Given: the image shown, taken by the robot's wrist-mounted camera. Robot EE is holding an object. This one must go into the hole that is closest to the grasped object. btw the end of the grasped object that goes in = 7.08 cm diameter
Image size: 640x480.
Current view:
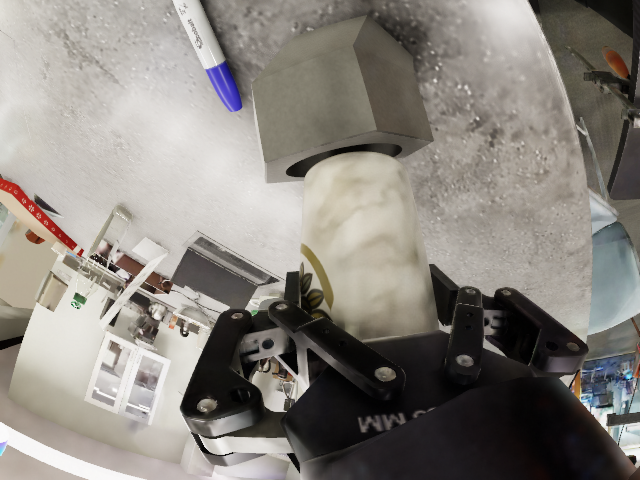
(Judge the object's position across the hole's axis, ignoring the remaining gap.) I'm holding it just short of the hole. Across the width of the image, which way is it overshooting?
To the right.
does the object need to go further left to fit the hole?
yes
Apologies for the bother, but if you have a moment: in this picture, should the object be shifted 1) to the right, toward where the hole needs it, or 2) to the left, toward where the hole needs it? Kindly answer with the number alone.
2
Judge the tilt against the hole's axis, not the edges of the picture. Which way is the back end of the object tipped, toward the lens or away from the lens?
Toward the lens
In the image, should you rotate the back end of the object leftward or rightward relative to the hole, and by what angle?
Rightward, 6°
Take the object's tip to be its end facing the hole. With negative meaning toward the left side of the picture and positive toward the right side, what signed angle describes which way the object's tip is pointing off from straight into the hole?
+6°
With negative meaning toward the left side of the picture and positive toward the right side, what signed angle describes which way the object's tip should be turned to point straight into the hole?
-6°
